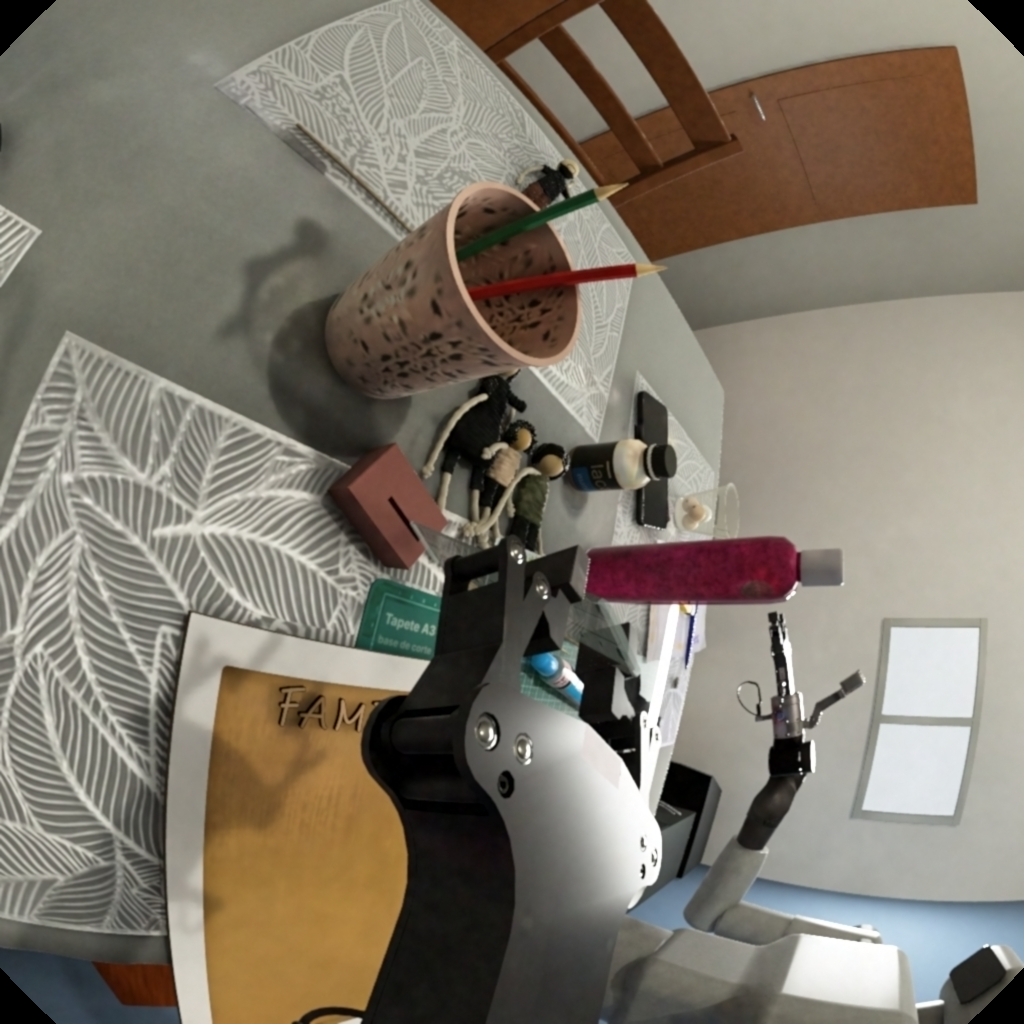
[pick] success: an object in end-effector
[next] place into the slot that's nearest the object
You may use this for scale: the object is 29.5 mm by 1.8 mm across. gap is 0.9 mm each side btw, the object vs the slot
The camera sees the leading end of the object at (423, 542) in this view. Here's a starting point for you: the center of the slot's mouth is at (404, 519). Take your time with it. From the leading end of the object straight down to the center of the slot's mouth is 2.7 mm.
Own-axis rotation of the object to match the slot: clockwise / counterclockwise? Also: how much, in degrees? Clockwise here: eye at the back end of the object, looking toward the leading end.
6.0 degrees counterclockwise
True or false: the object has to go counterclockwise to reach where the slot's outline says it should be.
True.
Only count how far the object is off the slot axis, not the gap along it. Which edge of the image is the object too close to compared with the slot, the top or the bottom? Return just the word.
bottom
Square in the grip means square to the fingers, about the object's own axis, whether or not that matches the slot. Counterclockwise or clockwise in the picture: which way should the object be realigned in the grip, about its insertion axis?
counterclockwise
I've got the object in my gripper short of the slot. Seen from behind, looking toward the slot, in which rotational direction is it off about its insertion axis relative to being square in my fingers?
Clockwise
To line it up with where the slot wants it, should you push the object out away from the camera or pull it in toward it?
Pull in
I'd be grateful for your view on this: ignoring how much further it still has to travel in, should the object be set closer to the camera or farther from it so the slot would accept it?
closer
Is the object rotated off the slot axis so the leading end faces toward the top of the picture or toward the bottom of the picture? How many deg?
8.1 degrees up
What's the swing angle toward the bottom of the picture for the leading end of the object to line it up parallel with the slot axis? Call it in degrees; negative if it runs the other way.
8.1
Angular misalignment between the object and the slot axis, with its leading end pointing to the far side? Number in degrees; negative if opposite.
19.1
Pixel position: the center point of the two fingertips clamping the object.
(584, 605)
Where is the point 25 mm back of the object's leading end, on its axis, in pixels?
(438, 550)
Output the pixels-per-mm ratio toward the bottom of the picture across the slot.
1.8
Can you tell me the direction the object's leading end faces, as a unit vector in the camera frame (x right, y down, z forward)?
[-0.48, -0.11, 0.87]
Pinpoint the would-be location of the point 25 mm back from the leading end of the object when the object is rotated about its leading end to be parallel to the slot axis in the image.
(452, 543)
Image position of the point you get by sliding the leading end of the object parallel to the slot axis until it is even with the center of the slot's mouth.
(420, 542)
